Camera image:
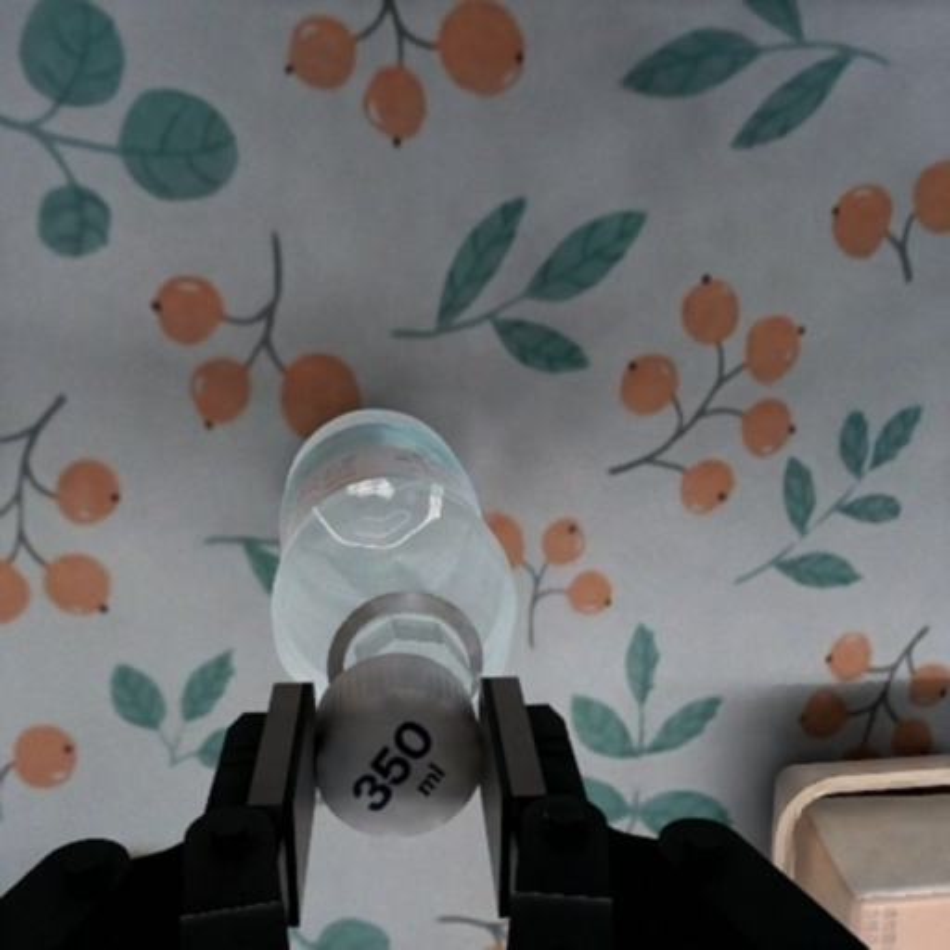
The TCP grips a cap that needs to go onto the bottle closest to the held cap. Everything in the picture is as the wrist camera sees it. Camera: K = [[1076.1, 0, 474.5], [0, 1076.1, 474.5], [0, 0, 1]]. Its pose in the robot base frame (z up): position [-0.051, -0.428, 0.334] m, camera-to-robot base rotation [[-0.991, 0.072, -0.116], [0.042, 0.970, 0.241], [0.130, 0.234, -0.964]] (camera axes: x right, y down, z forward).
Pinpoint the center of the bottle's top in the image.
(411, 696)
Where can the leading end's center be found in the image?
(394, 725)
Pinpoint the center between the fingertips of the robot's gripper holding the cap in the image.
(398, 745)
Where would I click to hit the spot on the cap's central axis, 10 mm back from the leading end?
(398, 754)
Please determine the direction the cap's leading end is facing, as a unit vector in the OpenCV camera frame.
[-0.14, -0.29, 0.95]
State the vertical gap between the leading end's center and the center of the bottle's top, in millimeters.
10.2
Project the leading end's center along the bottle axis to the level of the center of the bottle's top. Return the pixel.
(391, 700)
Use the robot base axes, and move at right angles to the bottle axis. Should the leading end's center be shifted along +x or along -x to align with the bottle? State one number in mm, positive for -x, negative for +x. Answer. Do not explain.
3.8
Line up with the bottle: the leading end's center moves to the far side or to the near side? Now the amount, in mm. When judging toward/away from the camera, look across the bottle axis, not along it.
0.3 mm to the near side
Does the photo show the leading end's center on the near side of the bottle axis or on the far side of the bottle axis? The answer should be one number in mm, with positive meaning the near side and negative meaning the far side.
-0.3
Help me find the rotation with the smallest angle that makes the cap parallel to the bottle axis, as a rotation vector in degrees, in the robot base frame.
[3, 0, 0]
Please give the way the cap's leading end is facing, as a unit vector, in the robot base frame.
[0.01, -0.06, -1.00]
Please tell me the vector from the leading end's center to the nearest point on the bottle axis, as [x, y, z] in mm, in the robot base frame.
[-3.8, -0.6, 0.0]
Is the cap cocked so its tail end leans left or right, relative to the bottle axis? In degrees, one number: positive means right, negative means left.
0
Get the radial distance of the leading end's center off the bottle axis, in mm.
3.8
